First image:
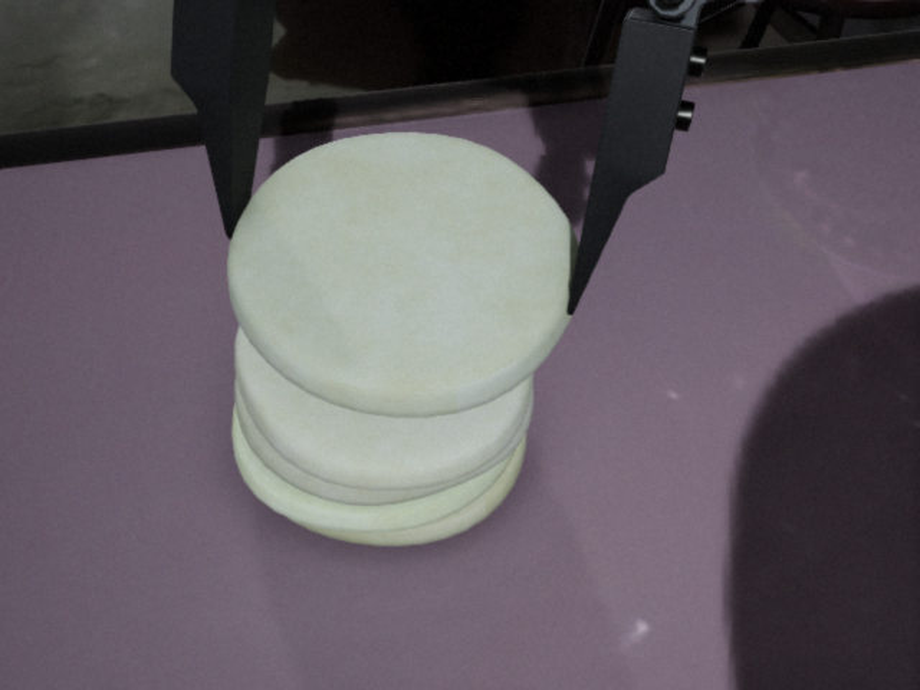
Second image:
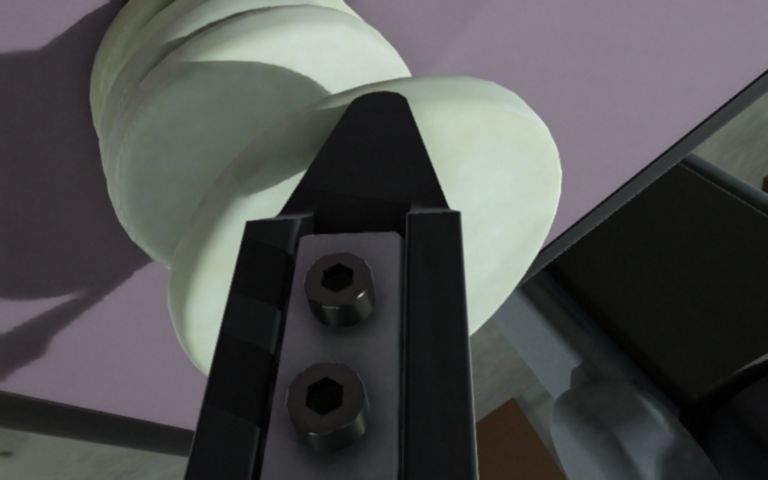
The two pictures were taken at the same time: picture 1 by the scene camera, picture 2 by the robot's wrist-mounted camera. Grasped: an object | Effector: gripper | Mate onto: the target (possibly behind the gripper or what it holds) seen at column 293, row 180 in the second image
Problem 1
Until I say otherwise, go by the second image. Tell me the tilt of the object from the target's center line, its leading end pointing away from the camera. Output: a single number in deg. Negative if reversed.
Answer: 0
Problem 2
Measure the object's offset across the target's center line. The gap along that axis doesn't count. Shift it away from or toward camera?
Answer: Away
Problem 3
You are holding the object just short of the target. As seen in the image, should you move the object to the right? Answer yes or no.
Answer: No
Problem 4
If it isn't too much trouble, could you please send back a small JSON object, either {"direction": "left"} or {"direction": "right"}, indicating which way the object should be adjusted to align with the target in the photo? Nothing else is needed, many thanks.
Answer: {"direction": "left"}
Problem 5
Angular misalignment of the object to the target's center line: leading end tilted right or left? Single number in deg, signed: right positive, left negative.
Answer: -1
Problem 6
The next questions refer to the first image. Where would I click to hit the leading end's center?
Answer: (405, 275)
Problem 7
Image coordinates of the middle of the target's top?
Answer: (386, 343)
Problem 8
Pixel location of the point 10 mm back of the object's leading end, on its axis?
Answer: (405, 242)
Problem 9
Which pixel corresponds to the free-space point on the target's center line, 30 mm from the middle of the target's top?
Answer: (385, 256)
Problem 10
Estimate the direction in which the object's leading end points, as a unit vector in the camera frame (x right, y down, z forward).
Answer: [-0.04, 0.62, 0.78]
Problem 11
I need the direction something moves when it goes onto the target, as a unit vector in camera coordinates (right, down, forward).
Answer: [-0.04, 0.64, 0.77]
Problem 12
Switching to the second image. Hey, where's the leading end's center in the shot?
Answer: (373, 248)
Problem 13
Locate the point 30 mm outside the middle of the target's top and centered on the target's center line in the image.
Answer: (340, 272)
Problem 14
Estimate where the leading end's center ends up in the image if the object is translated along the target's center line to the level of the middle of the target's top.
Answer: (315, 149)
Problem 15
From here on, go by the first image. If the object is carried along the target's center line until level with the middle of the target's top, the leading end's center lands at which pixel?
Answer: (404, 370)
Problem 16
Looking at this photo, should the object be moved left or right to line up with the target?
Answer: It should be moved left.
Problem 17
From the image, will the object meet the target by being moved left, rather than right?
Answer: Yes
